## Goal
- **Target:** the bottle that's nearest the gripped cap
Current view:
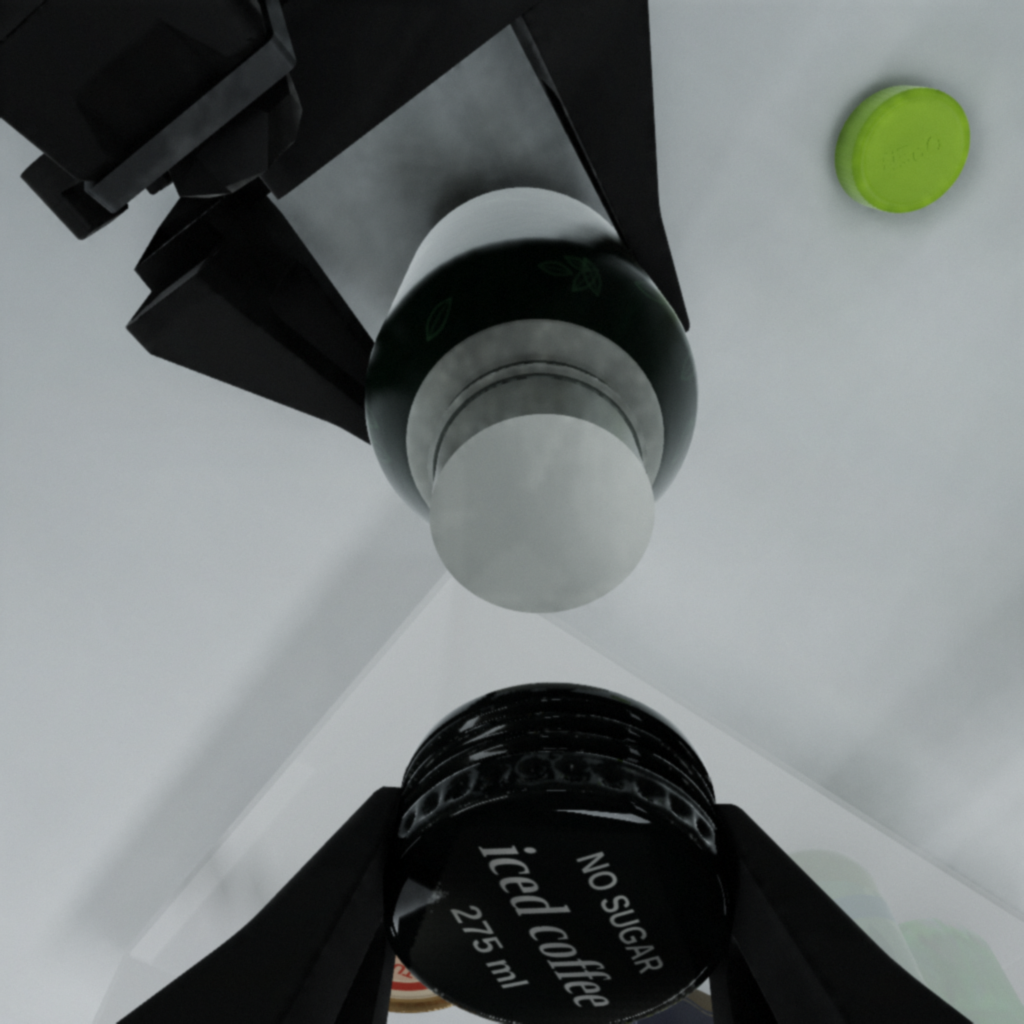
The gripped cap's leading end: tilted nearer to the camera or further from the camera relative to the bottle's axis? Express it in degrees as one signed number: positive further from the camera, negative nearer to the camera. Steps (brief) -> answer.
If it were straight, the gripped cap would be seen about 46° from end-on
It's seen about 45° from end-on
Its rear end leans 46 - 45 = 1° nearer to the camera, so its leading end points further from the camera
So: 1

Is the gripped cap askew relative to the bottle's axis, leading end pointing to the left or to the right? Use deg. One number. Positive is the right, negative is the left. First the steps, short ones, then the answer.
Leading end at (556, 797)
10 mm back along its center line: (555, 862)
If it were straight, that would be at (561, 863)
The difference has a component of 6.1 px to the left
At about 8.7 px/mm, that's 6.1 / 8.7 = 0.7 mm
Its rear end leans asin(0.7 / 10) = 4° that way, so its leading end points to the right
So: 4

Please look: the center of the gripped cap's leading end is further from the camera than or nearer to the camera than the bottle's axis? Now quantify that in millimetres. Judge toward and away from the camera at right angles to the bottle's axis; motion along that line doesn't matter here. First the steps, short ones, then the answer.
Leading end at (556, 797), bottle at (542, 519)
Gap along the axis ≈ 33.7 mm
Pushed straight on, it lands at (542, 637)
Its miss has a component of 117.0 px further from the camera
Scale that way ≈ 5.47 px/mm
Offset = 117.0 / 5.47 = 21.4 mm
So: 21.4 mm further
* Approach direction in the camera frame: [-0.02, -0.46, 0.89]
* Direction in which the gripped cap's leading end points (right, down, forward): [0.05, -0.45, 0.89]
